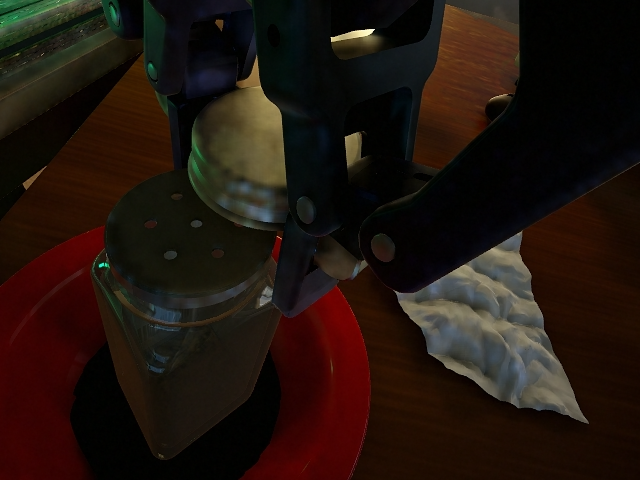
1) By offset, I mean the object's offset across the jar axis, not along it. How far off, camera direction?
17.8 mm too far from the camera.

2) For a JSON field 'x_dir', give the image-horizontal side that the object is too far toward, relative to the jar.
right

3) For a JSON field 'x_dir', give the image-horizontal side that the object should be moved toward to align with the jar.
left

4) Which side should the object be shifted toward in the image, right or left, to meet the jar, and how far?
Left, 18.3 mm
